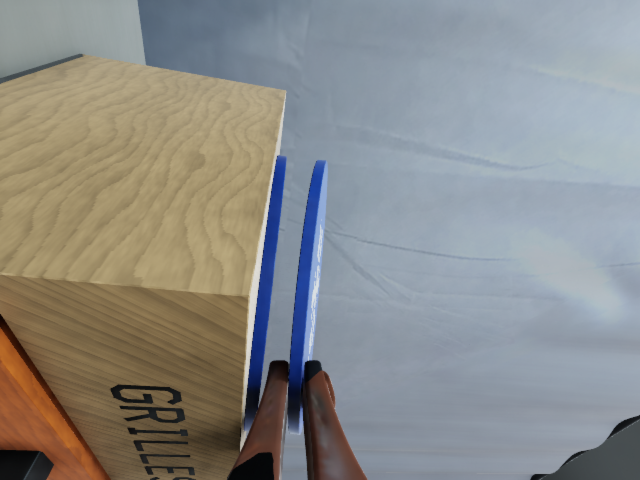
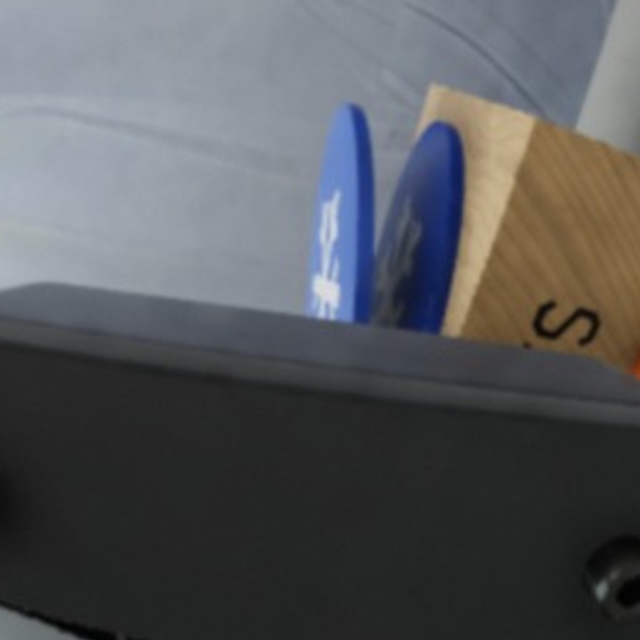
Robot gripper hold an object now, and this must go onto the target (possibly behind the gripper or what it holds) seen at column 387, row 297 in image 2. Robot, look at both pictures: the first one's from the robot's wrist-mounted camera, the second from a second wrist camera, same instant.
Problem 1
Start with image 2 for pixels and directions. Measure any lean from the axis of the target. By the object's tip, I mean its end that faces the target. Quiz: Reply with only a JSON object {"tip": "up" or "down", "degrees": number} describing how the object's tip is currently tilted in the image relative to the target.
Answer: {"tip": "up", "degrees": 9}
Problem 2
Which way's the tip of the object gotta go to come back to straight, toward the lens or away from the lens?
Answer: Toward
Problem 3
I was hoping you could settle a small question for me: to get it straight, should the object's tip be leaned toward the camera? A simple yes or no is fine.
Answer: Yes
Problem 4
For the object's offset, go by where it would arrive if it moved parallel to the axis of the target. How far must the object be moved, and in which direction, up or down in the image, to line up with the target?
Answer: 2 mm up
